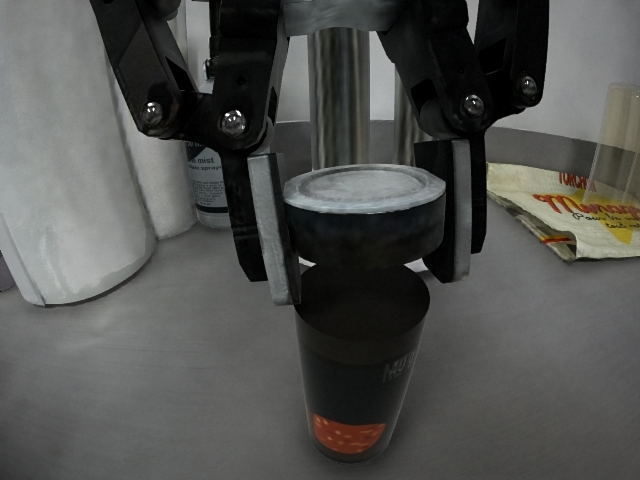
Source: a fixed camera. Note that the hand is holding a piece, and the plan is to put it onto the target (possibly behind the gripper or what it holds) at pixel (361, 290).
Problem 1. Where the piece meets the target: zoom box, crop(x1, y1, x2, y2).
crop(220, 150, 470, 400)
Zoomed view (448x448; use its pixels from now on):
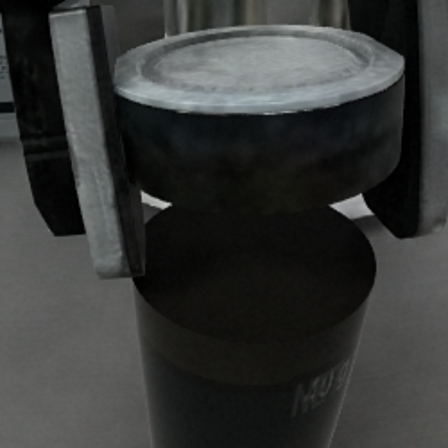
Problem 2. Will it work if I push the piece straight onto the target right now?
No. Swing the piece's back end 4° right and 3° towards the camera, pivoting on its lower end. Then guide it straight on.
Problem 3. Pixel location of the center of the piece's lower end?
[259, 142]
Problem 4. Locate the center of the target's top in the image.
[253, 252]
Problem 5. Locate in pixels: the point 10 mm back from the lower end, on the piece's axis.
[256, 75]
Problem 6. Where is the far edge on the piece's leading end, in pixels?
[261, 96]
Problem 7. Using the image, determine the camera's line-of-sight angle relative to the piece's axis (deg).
67°
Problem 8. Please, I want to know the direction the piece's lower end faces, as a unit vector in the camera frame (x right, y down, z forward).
[0.09, 0.90, 0.42]
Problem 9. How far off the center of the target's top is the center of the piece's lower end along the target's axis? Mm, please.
19.6 mm
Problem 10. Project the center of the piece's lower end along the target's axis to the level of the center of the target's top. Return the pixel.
[253, 251]
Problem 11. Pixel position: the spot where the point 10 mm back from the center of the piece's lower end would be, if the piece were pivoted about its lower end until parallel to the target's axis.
[261, 76]
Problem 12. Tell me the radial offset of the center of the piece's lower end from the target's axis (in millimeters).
0.2 mm
